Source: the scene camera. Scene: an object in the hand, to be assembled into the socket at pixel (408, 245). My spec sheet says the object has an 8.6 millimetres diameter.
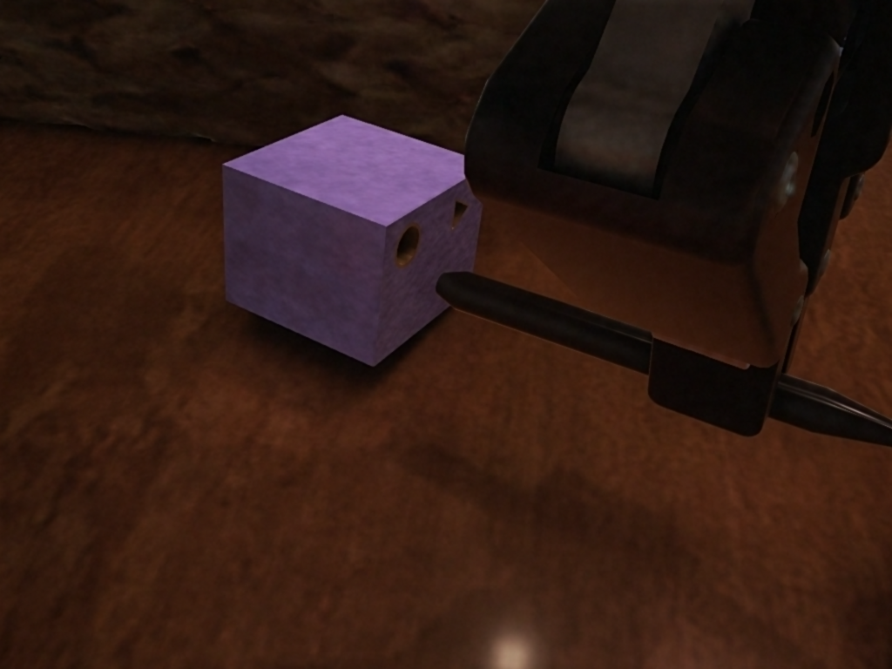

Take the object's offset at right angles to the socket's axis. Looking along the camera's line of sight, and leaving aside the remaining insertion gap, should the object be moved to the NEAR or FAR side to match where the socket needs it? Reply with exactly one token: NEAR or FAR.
FAR
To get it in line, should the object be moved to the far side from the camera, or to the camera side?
To the far side from the camera, 7.0 mm.
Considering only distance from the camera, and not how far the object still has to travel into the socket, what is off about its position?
It is too close to the camera
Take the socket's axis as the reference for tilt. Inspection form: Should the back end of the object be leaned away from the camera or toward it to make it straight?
The back end should be leaned 3° away from the camera.
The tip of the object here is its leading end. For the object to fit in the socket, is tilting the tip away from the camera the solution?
No
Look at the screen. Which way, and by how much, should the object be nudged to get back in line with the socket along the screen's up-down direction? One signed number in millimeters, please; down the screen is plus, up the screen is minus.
-5.3 mm
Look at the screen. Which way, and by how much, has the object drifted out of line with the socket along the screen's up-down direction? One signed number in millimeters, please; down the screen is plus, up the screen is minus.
+5.3 mm
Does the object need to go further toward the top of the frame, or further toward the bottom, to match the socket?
Further toward the top
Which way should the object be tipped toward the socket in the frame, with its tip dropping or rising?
rising
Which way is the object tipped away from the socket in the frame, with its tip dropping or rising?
dropping
